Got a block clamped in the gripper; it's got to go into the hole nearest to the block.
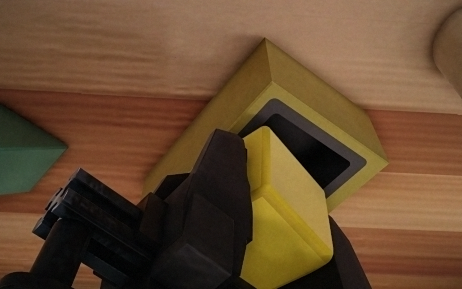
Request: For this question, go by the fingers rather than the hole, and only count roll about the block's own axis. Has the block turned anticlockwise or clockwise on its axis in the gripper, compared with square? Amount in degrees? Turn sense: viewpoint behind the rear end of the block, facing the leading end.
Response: 8.7° clockwise

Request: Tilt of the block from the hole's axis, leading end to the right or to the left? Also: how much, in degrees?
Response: 4.3° right

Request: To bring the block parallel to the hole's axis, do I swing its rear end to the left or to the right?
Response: Right

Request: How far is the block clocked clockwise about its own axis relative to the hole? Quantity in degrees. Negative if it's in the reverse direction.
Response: 13.7

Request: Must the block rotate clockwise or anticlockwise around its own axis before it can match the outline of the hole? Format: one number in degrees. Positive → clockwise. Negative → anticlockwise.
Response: -13.7

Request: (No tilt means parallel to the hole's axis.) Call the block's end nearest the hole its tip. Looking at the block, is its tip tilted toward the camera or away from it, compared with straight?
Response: away

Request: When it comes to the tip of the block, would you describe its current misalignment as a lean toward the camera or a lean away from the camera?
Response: Away

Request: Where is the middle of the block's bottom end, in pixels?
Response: (258, 179)

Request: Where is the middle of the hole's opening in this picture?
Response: (281, 170)

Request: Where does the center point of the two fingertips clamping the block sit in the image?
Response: (259, 200)

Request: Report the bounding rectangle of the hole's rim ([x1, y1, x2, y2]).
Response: [212, 111, 352, 220]

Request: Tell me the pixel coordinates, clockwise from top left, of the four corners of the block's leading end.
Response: (190, 169), (266, 121), (325, 189), (250, 229)

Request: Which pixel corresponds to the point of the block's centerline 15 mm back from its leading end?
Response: (256, 213)

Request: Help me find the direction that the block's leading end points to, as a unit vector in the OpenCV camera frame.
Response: [0.07, -0.55, 0.83]

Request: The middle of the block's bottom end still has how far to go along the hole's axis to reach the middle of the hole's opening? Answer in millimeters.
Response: 4 mm

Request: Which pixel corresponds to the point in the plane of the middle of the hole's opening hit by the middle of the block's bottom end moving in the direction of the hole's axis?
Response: (257, 170)
